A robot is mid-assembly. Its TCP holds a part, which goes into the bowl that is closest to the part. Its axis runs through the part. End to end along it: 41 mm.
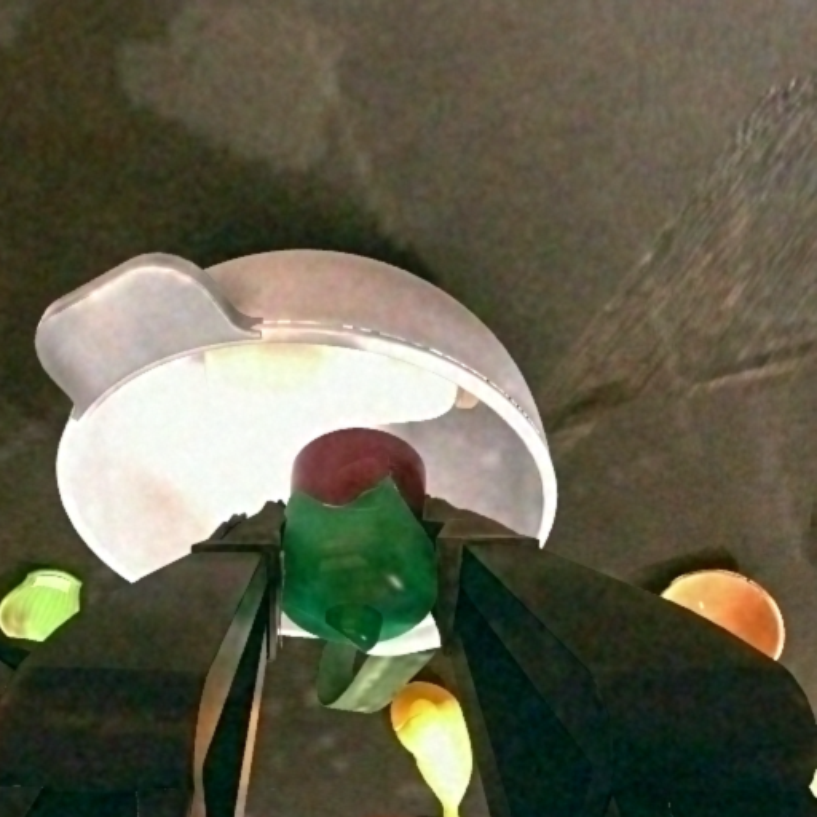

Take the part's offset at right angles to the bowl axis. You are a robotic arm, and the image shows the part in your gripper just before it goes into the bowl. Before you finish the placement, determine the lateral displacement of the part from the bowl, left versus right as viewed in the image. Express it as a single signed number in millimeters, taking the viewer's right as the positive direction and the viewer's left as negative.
+11.6 mm
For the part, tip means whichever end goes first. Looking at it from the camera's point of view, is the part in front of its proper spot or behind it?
front
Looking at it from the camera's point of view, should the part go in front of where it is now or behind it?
behind
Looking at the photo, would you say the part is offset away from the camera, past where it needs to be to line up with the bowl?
No
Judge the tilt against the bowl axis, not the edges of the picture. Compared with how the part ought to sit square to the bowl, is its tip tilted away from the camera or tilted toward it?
Away from the camera
